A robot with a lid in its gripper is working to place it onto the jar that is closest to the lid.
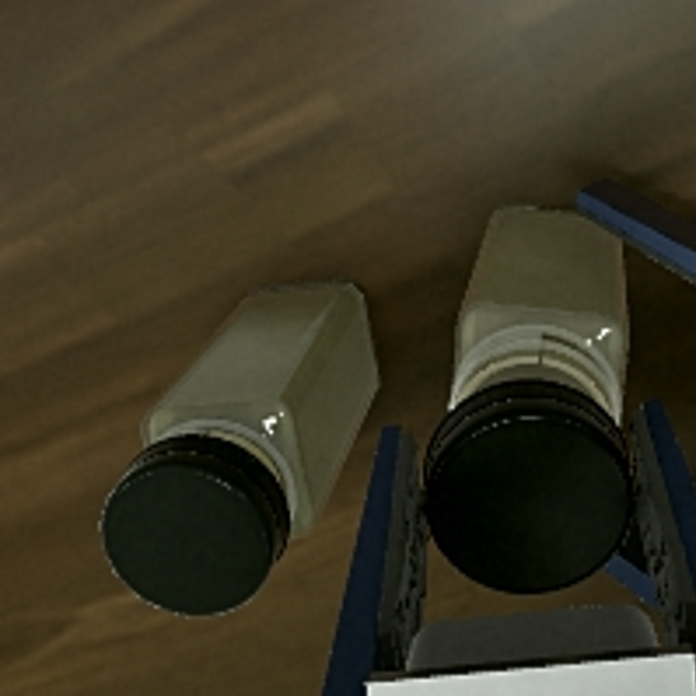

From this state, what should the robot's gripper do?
Tilt the lid's tail end 7° left, pivoting on its leading end. Then push it straight on.

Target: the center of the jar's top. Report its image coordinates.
(532,430)

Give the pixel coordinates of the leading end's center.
(526,471)

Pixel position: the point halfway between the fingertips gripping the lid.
(527,473)

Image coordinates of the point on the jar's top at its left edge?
(450,419)

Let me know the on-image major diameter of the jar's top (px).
165 px

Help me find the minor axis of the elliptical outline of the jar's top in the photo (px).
145 px

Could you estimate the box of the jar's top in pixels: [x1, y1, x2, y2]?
[451, 355, 614, 502]

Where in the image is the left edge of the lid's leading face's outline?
(423,464)

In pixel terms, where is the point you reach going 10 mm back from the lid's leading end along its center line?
(529,499)

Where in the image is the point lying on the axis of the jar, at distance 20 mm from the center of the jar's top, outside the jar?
(526,481)

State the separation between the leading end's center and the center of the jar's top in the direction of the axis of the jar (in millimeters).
17.5 mm

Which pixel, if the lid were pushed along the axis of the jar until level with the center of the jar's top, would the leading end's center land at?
(532,427)
